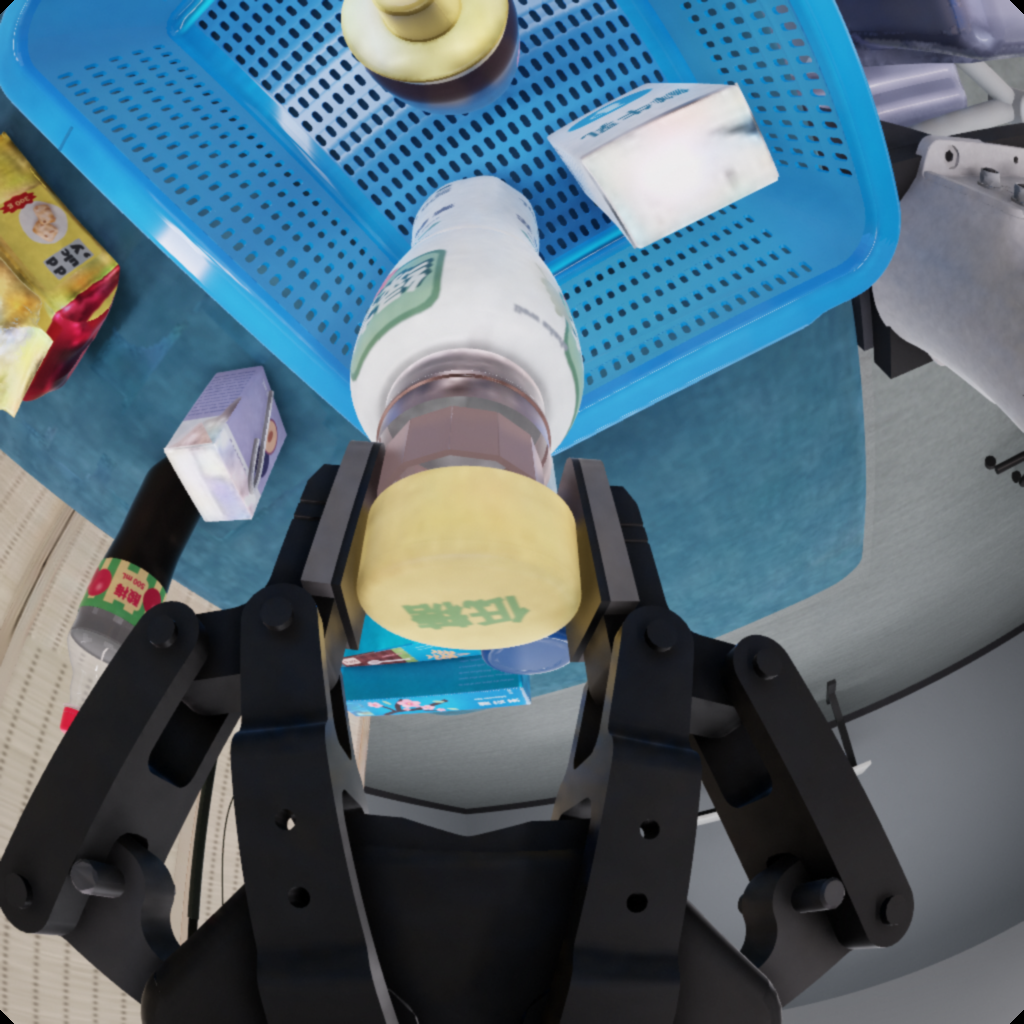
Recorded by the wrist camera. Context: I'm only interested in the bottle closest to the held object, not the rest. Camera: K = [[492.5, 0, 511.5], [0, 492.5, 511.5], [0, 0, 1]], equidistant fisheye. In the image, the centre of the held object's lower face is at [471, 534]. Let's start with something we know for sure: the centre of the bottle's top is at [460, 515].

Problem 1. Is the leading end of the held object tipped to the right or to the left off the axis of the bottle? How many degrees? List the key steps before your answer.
Leading end at [471, 534]
10 mm back along its center line: [469, 579]
If it were straight, that would be at [470, 576]
The difference has a component of 1.2 px to the left
At about 5.48 px/mm, that's 1.2 / 5.48 = 0.2 mm
Its back end leans asin(0.2 / 10) = 1° that way, so its leading end points to the right
Answer: Right, 1°
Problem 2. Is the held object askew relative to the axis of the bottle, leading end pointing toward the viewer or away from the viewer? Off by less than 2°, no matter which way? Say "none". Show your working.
If it were straight, the held object would be seen about 50° from end-on
It's seen about 56° from end-on
Its back end leans 56 - 50 = 6° away from the viewer, so its leading end points toward the viewer
Answer: Toward
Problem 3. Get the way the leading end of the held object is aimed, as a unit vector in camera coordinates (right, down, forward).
[-0.01, -0.80, 0.59]
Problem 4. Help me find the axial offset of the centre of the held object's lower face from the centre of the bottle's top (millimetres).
4.6 mm
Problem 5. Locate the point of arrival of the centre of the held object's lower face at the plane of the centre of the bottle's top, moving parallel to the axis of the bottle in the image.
[471, 516]
